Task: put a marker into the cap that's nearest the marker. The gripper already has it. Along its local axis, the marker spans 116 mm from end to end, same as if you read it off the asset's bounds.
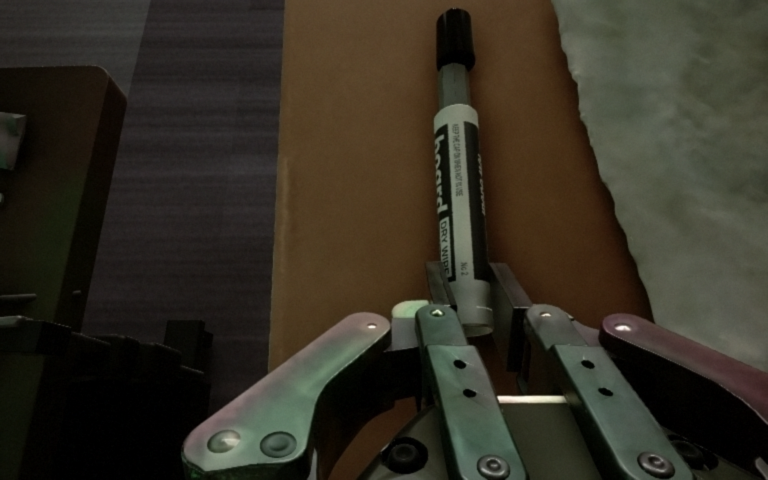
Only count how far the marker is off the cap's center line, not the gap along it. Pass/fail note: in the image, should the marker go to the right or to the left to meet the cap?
To the right

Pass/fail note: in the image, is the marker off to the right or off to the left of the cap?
Off to the left

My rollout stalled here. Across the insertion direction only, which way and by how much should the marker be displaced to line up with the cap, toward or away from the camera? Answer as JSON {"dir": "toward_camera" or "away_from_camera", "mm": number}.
{"dir": "toward_camera", "mm": 2.2}

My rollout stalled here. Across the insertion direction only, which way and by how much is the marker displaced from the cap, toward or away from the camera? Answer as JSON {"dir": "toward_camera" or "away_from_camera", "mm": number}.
{"dir": "away_from_camera", "mm": 2.2}

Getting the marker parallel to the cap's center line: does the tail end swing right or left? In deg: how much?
0 deg

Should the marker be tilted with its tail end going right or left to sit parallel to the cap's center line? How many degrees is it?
0 deg

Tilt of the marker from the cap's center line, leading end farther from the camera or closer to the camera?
farther

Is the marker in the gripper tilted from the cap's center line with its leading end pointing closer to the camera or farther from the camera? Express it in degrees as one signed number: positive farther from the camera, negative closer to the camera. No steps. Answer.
2

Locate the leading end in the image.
[452, 73]

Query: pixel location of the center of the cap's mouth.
[455, 64]

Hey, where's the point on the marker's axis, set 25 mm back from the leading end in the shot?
[455, 119]

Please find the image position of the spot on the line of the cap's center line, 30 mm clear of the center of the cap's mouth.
[459, 120]

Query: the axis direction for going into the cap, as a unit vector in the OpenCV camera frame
[0.01, -0.93, 0.38]

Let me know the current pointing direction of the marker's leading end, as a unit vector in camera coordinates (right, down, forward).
[0.01, -0.91, 0.40]

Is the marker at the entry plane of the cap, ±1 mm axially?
no

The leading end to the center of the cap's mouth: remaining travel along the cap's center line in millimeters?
3.3 mm

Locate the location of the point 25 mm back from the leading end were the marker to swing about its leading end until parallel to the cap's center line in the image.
[455, 120]

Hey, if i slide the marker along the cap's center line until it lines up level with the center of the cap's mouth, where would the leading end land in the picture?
[452, 67]
